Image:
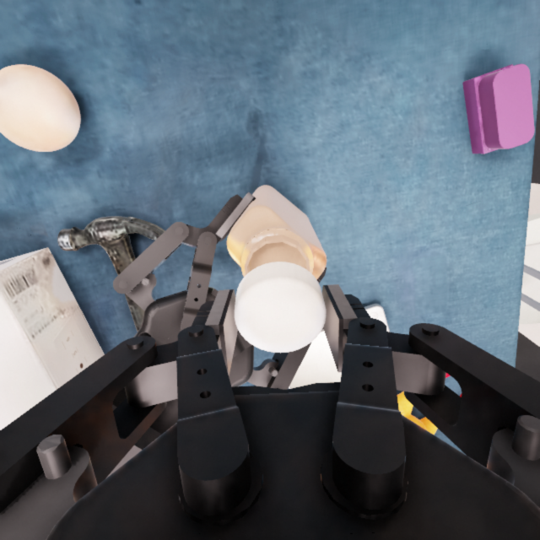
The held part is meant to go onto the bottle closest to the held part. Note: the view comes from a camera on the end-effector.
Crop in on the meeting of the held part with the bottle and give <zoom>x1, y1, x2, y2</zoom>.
<zoom>180, 180, 360, 360</zoom>
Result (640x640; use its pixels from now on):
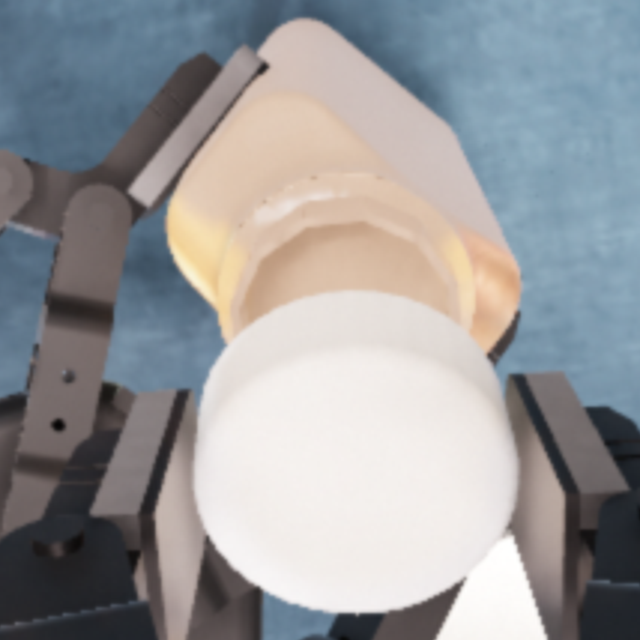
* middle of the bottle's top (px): (346, 324)
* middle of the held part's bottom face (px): (353, 423)
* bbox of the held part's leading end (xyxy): [200, 288, 504, 541]
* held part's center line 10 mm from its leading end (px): (355, 468)
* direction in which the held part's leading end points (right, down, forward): [-0.01, -0.50, 0.87]
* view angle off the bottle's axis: 19.5 degrees
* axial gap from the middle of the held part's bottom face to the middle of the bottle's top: 24 mm
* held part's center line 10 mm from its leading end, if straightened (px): (354, 455)
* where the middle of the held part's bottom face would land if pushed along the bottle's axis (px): (350, 357)

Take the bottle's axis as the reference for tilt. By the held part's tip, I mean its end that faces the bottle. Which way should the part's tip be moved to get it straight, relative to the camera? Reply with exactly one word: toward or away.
away

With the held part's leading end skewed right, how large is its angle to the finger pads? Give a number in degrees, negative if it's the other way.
0.4

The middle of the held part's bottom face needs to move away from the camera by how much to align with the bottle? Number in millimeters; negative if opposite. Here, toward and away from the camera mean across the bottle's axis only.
-5

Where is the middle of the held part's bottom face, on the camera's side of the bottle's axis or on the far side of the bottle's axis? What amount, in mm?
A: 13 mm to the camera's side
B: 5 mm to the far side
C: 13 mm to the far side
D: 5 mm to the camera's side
B

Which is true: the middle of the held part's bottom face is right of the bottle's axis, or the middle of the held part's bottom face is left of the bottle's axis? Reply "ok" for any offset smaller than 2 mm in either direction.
ok
